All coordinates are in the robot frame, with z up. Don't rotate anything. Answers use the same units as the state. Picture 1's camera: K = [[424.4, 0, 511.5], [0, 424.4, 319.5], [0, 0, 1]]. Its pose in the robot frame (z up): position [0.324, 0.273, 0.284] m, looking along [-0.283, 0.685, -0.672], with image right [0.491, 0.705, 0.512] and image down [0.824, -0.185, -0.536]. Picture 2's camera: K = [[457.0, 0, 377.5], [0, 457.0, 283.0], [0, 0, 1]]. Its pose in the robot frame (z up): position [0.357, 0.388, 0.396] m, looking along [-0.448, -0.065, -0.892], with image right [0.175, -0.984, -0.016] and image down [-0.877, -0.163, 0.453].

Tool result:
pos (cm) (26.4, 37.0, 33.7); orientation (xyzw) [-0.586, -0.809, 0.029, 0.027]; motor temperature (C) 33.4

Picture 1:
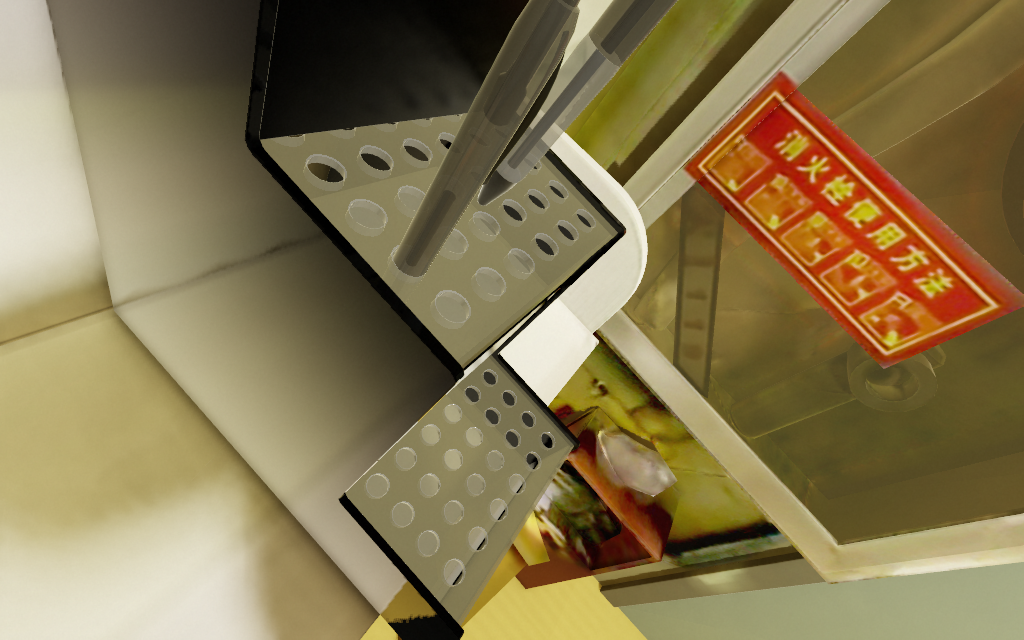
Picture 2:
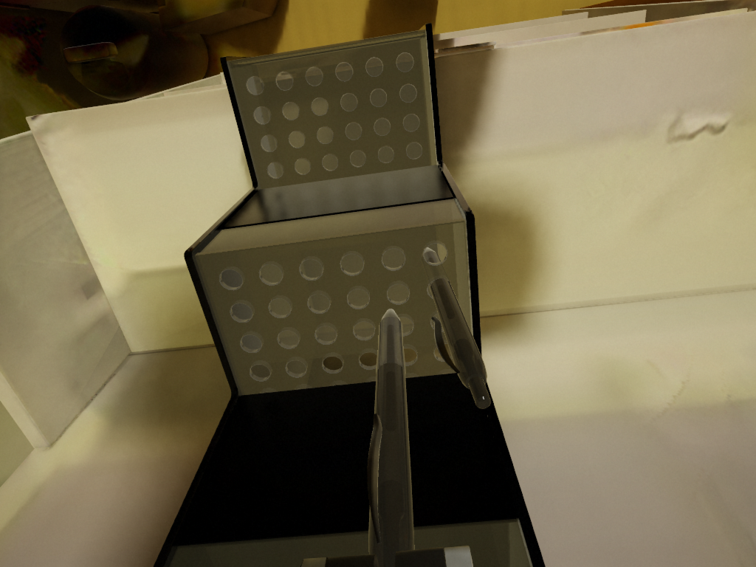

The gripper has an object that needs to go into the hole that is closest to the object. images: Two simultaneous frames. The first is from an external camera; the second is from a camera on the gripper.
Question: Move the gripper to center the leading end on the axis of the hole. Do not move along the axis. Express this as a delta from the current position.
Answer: (0.1, -0.4, 0.0)
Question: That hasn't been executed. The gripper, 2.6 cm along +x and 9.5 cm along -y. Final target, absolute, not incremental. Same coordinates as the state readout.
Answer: (29.0, 27.5, 33.7)
